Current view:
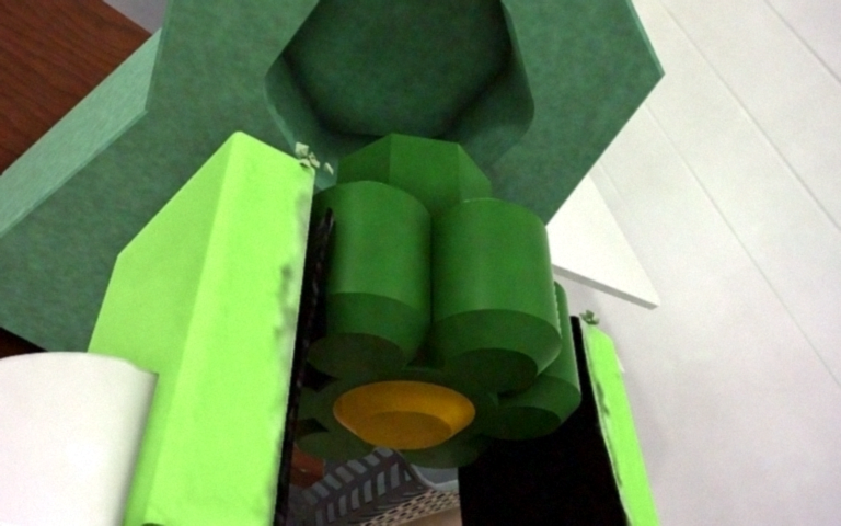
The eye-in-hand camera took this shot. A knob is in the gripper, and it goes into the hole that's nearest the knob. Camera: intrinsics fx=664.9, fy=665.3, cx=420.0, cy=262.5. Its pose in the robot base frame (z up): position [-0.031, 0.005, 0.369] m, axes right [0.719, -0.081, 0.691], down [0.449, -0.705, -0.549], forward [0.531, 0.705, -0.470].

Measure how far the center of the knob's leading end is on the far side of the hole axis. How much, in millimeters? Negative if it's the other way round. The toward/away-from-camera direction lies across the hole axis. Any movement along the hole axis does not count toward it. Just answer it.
0.4
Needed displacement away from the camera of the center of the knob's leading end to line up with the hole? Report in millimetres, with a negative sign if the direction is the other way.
-0.4
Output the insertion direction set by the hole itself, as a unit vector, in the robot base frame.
[0.00, 1.00, 0.00]
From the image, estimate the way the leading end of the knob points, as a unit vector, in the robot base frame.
[-0.03, 0.99, 0.16]
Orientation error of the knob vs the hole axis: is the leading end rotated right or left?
Right
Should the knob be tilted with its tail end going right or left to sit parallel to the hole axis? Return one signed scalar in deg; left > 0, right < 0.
-6
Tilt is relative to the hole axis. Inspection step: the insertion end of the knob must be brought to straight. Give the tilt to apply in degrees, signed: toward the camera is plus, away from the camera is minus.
-8°
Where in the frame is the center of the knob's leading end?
[410, 191]
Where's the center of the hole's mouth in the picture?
[402, 105]
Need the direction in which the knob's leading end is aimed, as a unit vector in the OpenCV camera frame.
[0.01, -0.80, 0.60]
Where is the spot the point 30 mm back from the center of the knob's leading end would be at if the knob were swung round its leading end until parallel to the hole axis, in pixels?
[431, 374]
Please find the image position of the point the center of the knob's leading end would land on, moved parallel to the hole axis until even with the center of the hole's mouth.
[401, 107]
